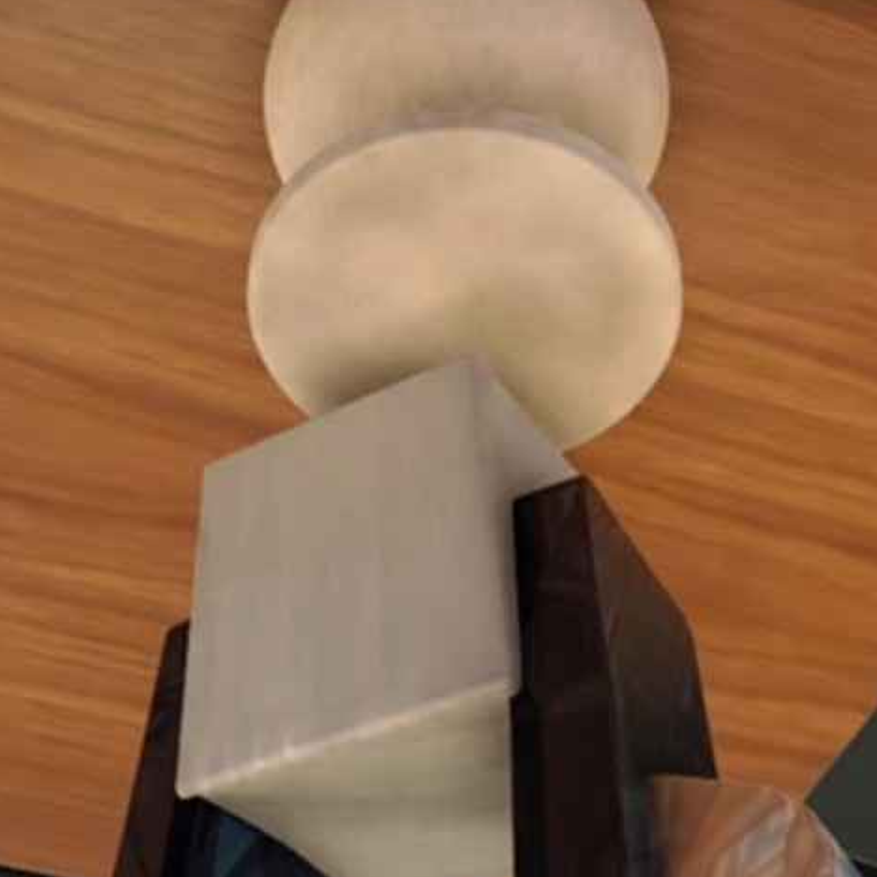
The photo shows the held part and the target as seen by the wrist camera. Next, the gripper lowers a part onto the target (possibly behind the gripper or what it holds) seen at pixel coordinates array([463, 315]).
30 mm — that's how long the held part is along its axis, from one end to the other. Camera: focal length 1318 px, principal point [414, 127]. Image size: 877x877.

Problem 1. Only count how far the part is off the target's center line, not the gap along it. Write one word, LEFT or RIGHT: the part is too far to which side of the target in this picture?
LEFT
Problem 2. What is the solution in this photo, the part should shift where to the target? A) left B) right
B
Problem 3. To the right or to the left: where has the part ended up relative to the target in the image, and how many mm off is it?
To the left, 4 mm
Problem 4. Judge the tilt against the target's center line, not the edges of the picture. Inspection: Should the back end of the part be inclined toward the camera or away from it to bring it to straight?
The back end should be inclined 8° toward the camera.
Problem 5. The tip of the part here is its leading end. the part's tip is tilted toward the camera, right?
yes
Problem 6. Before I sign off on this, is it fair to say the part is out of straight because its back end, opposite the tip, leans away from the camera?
Yes
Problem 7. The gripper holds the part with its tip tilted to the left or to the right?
The tip is tilted to the left.
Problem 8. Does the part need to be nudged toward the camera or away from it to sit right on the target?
Toward it
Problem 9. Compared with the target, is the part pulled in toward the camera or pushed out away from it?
Pushed out
